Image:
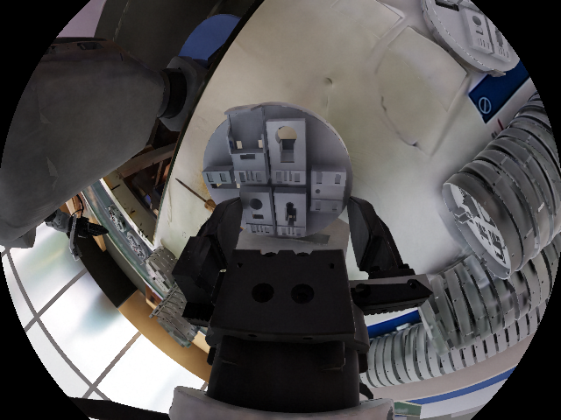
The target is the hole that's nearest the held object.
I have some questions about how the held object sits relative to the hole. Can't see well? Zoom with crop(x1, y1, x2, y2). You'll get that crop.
crop(150, 70, 410, 330)
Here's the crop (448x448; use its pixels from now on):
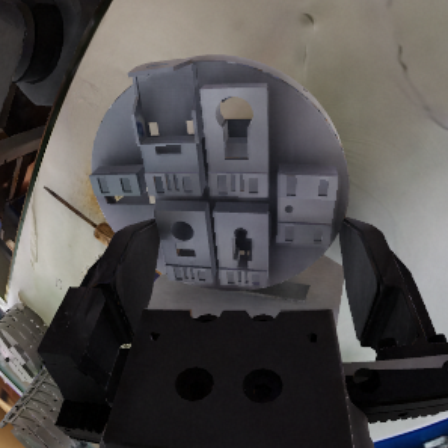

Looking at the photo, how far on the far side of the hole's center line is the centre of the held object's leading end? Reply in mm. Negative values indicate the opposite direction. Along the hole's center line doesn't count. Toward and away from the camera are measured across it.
2

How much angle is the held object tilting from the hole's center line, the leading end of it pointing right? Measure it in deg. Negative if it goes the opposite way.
-0.7

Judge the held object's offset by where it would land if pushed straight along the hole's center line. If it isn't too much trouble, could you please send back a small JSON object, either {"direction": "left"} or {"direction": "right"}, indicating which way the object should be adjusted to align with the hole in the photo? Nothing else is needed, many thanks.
{"direction": "right"}

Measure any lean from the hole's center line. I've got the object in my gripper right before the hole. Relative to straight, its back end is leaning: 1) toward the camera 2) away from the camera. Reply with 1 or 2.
1

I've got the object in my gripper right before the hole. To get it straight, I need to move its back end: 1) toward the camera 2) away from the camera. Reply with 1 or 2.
2

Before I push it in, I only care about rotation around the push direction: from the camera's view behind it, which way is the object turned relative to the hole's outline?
Counterclockwise

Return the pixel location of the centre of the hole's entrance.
[245, 284]

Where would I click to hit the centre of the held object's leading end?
[224, 282]

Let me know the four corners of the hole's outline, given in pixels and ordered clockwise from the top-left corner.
[195, 268], [310, 285], [304, 302], [183, 282]

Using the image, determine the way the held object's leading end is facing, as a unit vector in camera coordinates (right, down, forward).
[0.07, 0.79, 0.62]

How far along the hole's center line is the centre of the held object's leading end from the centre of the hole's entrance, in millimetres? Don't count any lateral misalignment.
1 mm

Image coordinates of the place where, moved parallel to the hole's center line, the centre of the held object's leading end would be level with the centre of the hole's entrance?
[224, 284]

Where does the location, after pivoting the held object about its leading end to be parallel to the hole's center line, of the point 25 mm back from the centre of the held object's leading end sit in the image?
[219, 238]
